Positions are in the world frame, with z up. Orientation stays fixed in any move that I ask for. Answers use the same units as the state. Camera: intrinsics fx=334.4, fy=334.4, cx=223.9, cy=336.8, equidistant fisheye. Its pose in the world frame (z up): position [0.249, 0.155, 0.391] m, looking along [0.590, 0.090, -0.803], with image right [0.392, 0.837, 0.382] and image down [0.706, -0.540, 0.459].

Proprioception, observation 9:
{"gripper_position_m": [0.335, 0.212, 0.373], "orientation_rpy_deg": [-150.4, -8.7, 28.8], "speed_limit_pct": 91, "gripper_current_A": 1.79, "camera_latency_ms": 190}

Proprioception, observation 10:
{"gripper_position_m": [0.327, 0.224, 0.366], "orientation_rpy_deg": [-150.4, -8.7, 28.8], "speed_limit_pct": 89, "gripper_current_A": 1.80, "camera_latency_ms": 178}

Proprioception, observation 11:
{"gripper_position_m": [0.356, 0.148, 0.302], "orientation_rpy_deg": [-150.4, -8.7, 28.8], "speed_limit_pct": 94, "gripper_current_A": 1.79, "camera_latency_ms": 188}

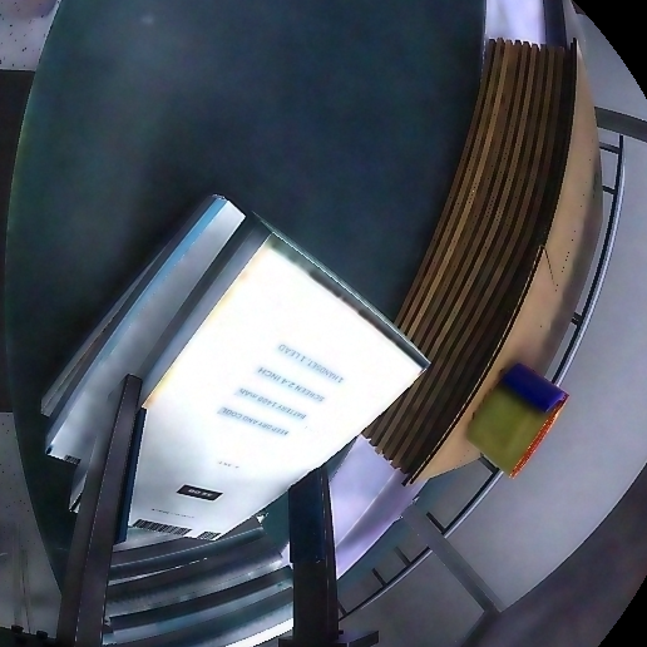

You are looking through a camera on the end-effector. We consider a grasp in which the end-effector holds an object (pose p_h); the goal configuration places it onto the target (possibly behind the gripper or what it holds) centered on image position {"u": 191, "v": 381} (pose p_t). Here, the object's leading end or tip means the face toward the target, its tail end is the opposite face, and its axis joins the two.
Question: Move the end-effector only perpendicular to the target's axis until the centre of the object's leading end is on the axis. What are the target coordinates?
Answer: [0.353, 0.143, 0.302]

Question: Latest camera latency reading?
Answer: 188 ms
